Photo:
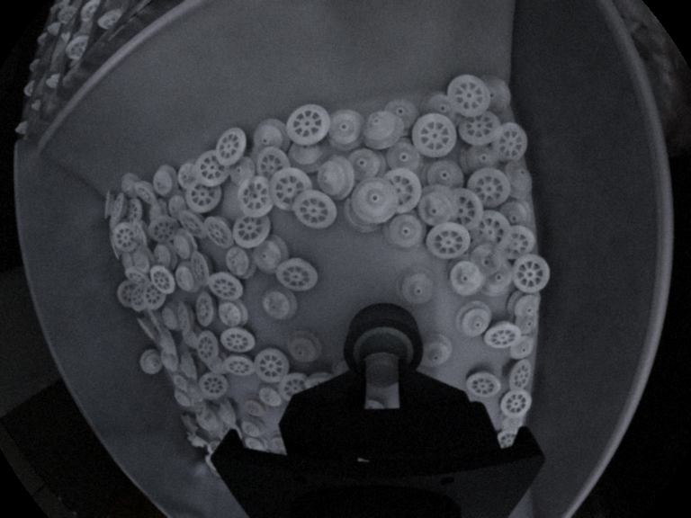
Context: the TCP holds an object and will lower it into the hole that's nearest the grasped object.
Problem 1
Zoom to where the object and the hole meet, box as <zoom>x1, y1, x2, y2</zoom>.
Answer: <zoom>320, 290, 430, 400</zoom>
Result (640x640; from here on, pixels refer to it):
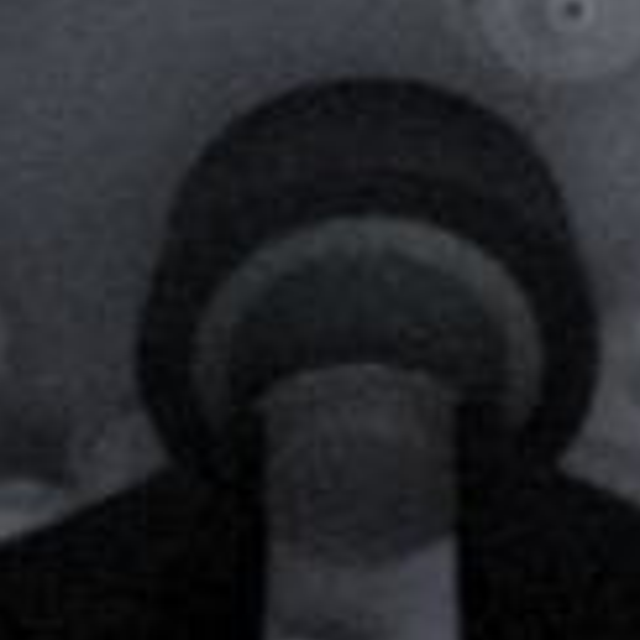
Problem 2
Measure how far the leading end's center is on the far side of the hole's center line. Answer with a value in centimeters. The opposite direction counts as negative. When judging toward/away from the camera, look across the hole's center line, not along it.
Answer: 0.69
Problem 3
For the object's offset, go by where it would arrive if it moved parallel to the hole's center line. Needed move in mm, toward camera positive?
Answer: 6.9 mm
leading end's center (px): (361, 457)
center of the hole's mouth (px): (367, 371)
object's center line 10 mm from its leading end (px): (360, 519)
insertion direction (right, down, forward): [0.13, -0.20, 0.97]
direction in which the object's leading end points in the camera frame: [0.12, -0.32, 0.94]
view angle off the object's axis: 42°
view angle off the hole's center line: 31°
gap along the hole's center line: 0.70 cm
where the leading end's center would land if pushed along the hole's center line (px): (362, 422)
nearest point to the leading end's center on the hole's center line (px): (366, 405)
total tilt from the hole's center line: 8°
